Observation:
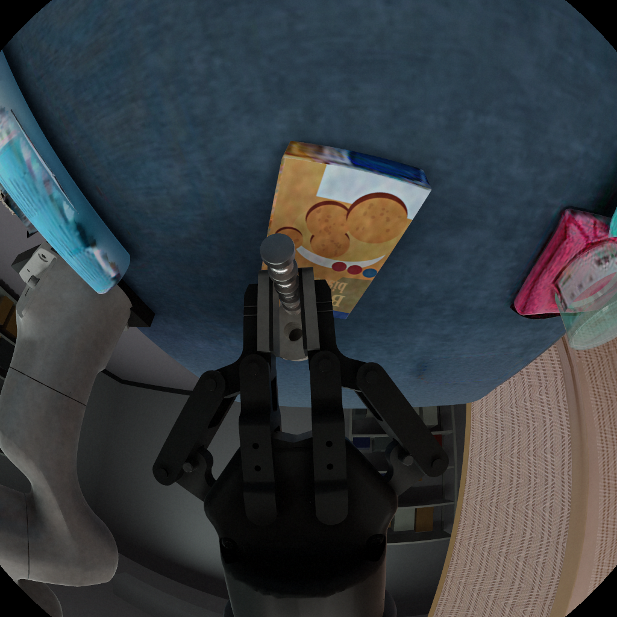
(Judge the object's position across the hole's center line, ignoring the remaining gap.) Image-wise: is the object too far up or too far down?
Too far up

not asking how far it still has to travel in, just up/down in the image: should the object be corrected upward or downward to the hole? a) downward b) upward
a

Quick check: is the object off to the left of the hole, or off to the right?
It's off to the right.

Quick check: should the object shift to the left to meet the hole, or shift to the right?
It should shift to the left.

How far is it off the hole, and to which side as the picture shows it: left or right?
2.5 mm to the right

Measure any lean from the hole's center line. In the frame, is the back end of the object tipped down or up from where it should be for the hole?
up

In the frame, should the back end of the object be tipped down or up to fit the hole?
down

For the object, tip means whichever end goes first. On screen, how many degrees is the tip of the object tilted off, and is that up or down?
3°, down
